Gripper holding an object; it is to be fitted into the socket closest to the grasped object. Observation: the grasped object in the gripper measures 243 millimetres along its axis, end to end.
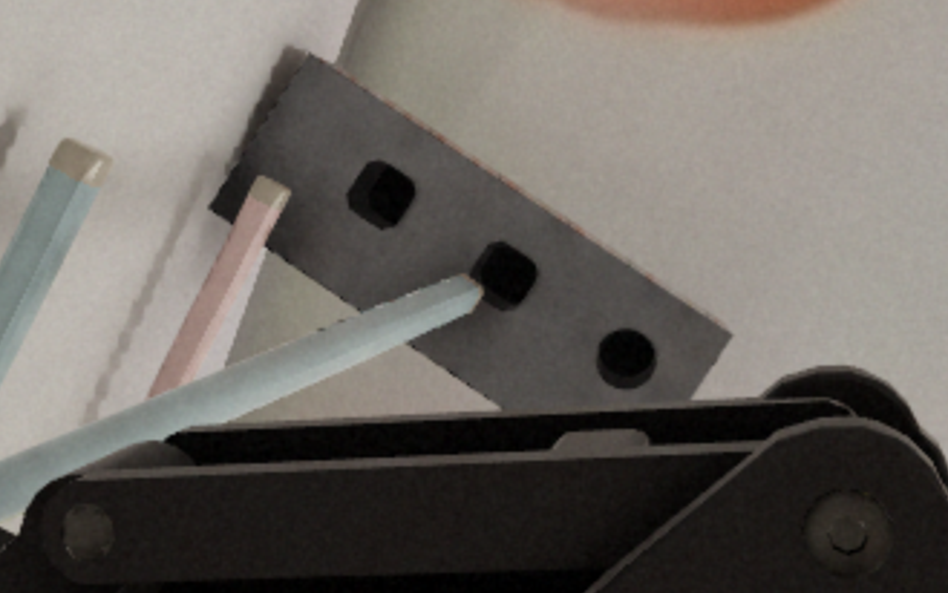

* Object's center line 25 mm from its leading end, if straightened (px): (450, 299)
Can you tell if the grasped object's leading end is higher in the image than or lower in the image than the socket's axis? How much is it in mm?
3.1 mm lower
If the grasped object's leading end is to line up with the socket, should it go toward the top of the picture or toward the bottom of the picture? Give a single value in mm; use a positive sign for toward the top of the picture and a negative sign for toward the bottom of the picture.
3.1
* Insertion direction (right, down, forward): [0.08, 0.03, 1.00]
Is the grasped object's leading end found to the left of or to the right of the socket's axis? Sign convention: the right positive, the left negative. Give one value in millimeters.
-7.1
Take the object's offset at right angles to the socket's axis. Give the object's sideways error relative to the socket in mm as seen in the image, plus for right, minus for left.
-7.1 mm
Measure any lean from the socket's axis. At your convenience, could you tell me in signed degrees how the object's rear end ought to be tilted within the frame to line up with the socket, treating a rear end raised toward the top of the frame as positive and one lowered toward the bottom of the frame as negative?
+2°
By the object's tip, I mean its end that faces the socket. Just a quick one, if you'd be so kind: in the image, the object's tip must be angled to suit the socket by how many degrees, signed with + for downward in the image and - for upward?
+2°
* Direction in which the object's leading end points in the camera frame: [0.19, -0.01, 0.98]
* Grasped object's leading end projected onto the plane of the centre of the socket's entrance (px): (468, 291)
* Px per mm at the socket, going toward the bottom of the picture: 4.8
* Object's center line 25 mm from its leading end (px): (436, 305)
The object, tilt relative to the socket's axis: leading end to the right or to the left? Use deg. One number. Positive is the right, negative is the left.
6
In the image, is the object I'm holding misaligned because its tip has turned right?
Yes
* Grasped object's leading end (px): (465, 292)
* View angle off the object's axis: 14°
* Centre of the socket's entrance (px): (502, 276)
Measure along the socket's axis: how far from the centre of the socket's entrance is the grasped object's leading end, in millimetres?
Hard to tell when looking along the axis: roughly 2 to 36 mm. A look from the side would settle it.
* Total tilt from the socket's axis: 7°
